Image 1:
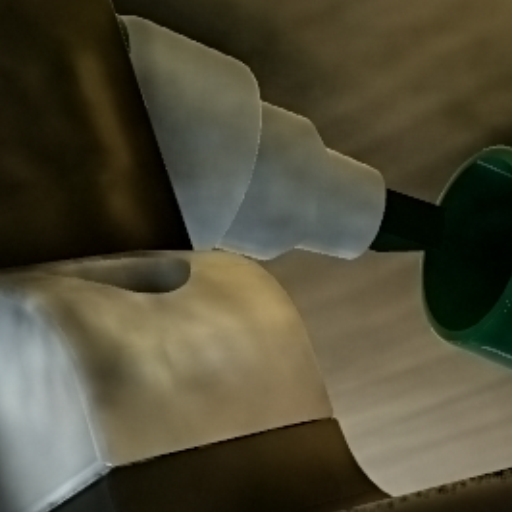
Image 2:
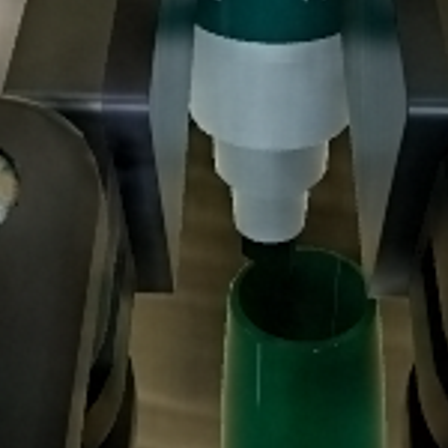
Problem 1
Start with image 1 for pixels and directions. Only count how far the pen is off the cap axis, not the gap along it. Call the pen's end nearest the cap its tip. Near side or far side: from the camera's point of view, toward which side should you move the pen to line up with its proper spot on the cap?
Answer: Near side

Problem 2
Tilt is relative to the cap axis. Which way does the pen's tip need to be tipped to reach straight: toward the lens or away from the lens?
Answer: Toward the lens, by 2°.

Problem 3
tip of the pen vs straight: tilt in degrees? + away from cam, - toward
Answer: +2°
